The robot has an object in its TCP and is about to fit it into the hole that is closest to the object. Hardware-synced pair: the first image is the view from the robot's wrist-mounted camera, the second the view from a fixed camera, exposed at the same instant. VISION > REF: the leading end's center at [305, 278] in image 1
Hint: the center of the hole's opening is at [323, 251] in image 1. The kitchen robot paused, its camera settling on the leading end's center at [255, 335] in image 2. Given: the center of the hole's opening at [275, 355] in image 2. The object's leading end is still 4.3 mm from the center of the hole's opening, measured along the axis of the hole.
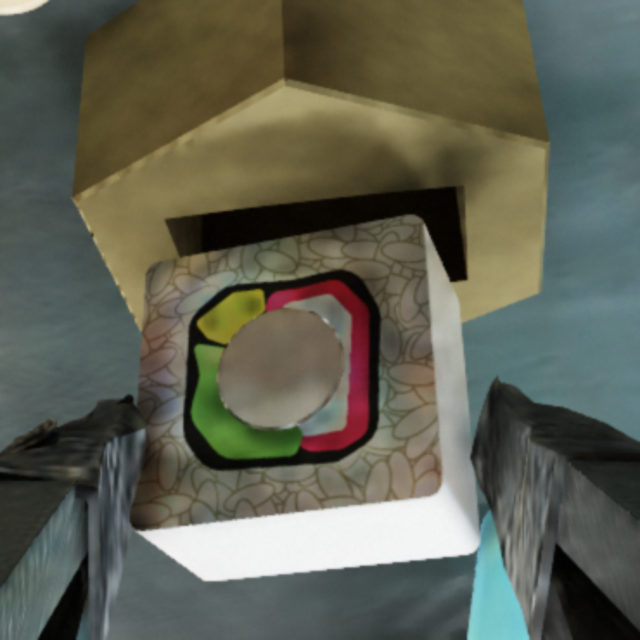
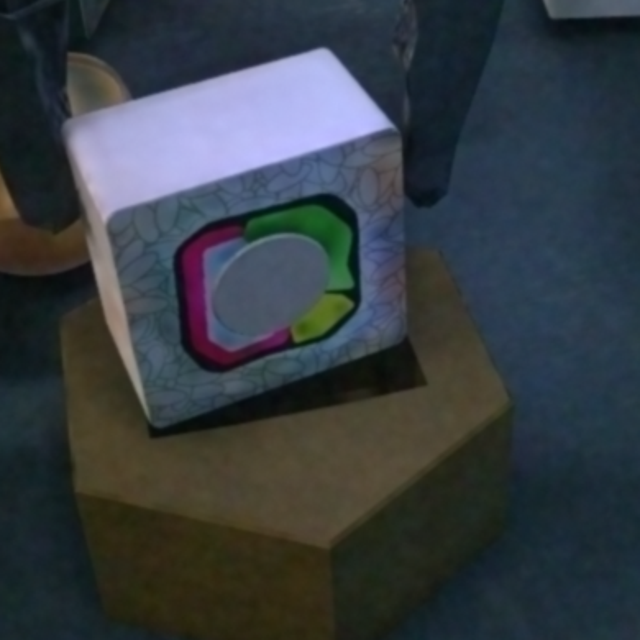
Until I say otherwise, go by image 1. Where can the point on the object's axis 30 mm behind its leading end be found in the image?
[308, 492]
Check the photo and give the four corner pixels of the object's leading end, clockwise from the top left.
[146, 263], [422, 211], [458, 292], [207, 334]
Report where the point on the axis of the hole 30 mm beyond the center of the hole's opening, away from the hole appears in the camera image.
[334, 455]
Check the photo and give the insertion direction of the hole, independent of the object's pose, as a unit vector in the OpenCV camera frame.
[-0.03, -0.84, 0.55]
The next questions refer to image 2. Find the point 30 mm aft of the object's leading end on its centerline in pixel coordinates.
[232, 164]
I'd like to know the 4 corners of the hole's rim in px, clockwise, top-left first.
[131, 326], [385, 281], [429, 387], [149, 441]
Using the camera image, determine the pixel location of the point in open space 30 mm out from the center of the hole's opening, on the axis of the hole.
[260, 185]
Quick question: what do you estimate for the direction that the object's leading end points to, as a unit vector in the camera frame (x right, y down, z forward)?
[0.06, 0.76, 0.65]
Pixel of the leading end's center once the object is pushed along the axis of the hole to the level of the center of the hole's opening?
[257, 357]
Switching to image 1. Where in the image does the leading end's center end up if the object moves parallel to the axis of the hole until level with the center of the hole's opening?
[304, 251]
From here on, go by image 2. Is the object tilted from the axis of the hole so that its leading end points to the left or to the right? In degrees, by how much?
Right, 1°
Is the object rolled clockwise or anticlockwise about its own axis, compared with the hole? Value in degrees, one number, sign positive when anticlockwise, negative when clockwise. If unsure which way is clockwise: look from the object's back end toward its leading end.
10
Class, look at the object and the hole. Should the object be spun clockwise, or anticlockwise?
clockwise
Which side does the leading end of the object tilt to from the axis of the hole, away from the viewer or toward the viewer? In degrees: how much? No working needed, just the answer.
Away, 2°
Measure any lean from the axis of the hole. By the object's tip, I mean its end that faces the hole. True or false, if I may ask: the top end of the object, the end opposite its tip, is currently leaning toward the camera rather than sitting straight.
True
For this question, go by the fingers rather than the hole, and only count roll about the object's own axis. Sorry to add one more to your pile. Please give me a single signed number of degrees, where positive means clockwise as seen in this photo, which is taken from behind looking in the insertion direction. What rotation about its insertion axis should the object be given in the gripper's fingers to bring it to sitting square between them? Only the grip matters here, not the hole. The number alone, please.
21
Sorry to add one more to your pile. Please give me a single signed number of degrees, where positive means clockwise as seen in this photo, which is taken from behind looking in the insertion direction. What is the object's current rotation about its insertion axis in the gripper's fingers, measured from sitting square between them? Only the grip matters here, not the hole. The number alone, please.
-21
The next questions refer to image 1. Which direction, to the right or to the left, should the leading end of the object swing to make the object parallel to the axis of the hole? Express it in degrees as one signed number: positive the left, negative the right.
1
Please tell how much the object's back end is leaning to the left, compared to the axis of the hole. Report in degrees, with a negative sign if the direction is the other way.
1
